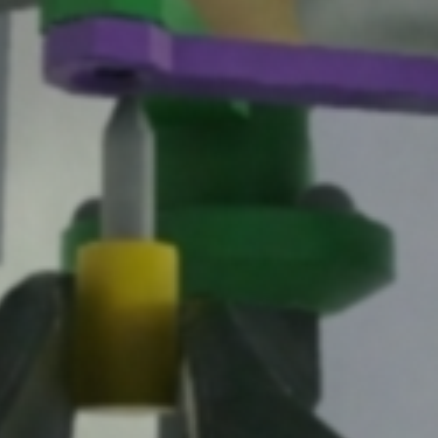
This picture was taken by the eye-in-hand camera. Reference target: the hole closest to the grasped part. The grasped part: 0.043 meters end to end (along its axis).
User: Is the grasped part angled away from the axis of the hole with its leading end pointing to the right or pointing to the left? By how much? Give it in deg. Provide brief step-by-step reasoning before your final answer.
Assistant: Leading end at x=128, y=96
30 mm back along its center line: x=127, y=310
If it were straight, that would be at x=124, y=312
The difference has a component of 2.0 px to the right
At about 7.56 px/mm, that's 2.0 / 7.56 = 0.3 mm
Its back end leans asin(0.3 / 30) = 1° that way, so its leading end points to the left
So: Left, 1°

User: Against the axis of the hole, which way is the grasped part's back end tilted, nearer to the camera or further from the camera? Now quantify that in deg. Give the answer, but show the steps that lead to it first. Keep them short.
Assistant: If it were straight, the grasped part would be seen about 74° from end-on
It's seen about 69° from end-on
Its back end leans 74 - 69 = 5° nearer to the camera, so its leading end points further from the camera
So: Nearer, 5°

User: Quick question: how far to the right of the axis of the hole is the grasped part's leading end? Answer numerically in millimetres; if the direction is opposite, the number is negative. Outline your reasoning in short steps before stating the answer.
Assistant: Leading end at x=128, y=96, hole at x=109, y=79
Gap along the axis ≈ 2.2 mm
Pushed straight in, it lands at x=128, y=80
Its miss has a component of 19.9 px to the right
Scale that way ≈ 7.2 px/mm
Offset = 19.9 / 7.2 = 2.8 mm
So: 2.8

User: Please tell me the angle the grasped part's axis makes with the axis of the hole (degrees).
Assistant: 5°
